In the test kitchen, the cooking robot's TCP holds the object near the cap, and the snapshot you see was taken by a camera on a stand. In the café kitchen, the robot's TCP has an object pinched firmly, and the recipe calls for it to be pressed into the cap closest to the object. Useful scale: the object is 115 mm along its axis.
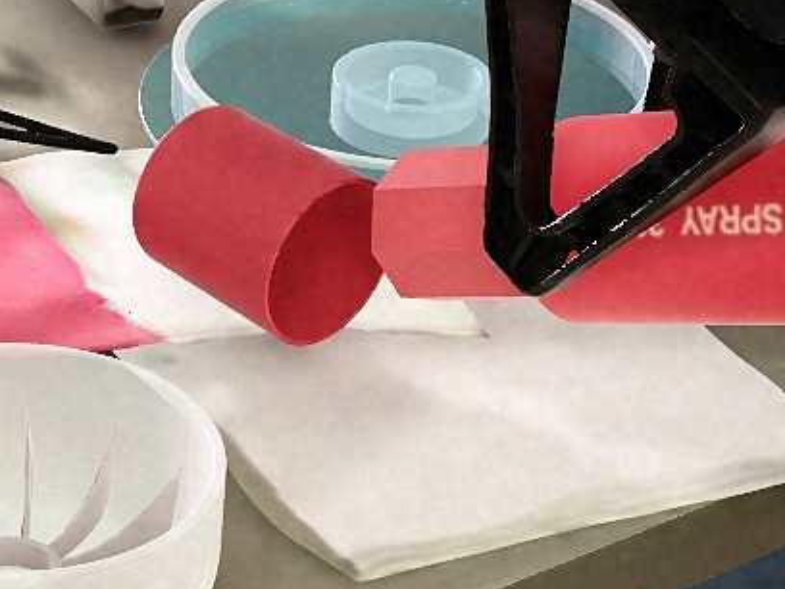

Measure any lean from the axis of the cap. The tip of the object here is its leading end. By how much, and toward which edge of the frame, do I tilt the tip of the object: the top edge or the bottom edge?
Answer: 22° toward the top edge
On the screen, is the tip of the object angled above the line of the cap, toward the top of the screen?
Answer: No
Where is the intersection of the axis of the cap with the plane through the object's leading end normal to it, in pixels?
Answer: [389, 297]
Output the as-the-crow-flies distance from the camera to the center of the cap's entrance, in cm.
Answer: 58.5 cm
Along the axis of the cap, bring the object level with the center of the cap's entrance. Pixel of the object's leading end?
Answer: [363, 192]
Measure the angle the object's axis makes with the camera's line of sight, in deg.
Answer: 46 degrees
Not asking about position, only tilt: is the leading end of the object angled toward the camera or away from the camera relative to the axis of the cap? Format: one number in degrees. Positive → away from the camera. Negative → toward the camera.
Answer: +14
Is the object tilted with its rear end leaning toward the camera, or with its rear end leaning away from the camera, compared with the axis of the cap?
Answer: toward
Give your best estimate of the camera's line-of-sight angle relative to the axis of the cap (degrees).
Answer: 55 degrees
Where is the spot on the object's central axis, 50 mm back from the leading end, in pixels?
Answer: [641, 218]
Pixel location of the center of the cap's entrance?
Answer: [330, 263]
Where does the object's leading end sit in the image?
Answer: [423, 225]
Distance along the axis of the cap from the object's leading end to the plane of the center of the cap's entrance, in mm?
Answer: 15.0 mm
